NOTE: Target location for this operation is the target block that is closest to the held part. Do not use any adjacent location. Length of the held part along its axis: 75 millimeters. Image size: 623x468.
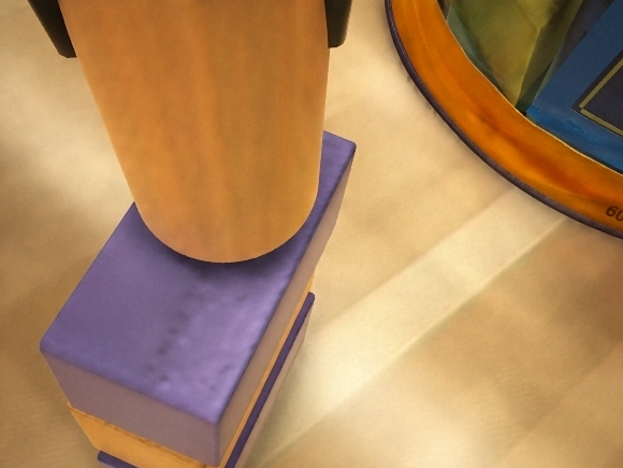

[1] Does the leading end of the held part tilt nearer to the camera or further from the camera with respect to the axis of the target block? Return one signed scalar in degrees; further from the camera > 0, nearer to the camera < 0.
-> 5

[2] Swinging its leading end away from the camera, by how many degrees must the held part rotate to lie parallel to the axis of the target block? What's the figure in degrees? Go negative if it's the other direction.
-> -5

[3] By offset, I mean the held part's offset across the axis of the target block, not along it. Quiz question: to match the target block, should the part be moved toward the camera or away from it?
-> Toward it

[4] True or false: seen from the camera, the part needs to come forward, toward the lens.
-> True

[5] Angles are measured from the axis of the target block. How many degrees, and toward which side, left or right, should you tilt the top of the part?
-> 4 degrees, right

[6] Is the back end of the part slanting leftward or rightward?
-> It slants leftward.

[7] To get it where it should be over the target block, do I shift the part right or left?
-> left

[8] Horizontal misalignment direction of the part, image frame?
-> right

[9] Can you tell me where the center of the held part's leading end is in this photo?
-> (227, 179)

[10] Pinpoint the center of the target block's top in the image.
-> (215, 230)

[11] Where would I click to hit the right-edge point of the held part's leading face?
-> (319, 176)

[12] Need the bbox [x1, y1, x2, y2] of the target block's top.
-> [33, 82, 359, 424]

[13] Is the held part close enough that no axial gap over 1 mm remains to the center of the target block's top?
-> No

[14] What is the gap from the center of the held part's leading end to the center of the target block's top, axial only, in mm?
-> 11.5
